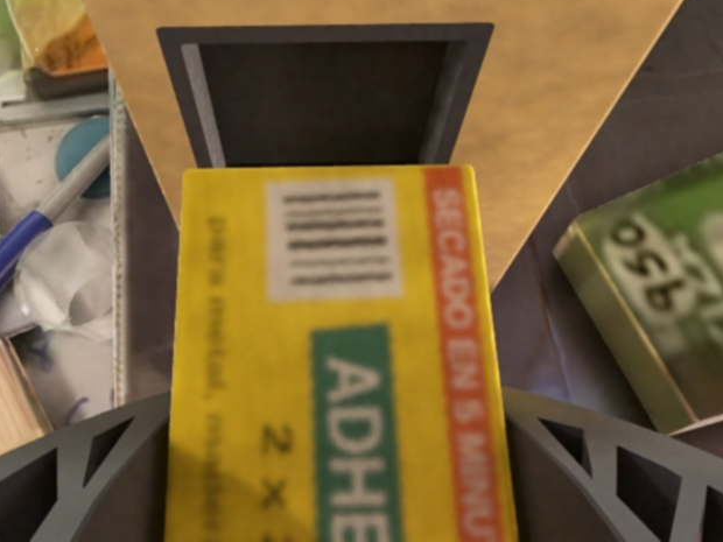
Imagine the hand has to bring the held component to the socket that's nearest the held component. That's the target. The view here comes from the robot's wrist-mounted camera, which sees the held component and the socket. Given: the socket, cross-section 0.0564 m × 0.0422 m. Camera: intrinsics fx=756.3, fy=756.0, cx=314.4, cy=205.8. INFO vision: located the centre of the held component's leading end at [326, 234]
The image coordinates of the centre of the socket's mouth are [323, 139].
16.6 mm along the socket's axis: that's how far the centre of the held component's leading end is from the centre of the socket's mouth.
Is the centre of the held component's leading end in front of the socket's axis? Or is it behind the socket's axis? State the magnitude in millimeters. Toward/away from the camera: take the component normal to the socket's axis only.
4.5 mm behind

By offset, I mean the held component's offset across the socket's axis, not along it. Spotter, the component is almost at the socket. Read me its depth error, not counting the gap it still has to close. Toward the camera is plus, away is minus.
-4.5 mm

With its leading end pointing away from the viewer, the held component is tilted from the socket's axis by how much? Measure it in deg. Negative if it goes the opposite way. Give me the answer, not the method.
-1

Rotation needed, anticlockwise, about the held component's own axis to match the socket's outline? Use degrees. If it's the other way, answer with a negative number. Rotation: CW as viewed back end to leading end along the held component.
0

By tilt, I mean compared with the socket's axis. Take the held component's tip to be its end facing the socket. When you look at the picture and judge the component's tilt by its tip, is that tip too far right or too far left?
The tip is too far left.

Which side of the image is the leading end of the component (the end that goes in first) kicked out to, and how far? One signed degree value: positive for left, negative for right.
2°

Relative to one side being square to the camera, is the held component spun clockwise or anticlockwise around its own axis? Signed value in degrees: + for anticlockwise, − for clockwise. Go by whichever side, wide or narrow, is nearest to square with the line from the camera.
-1

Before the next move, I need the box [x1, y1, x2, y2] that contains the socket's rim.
[180, 40, 469, 206]

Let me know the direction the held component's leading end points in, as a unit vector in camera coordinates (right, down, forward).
[-0.04, -0.91, 0.41]

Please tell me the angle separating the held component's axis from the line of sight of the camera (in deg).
68

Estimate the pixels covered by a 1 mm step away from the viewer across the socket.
2.8

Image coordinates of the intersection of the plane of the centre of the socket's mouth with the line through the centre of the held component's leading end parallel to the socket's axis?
[324, 151]
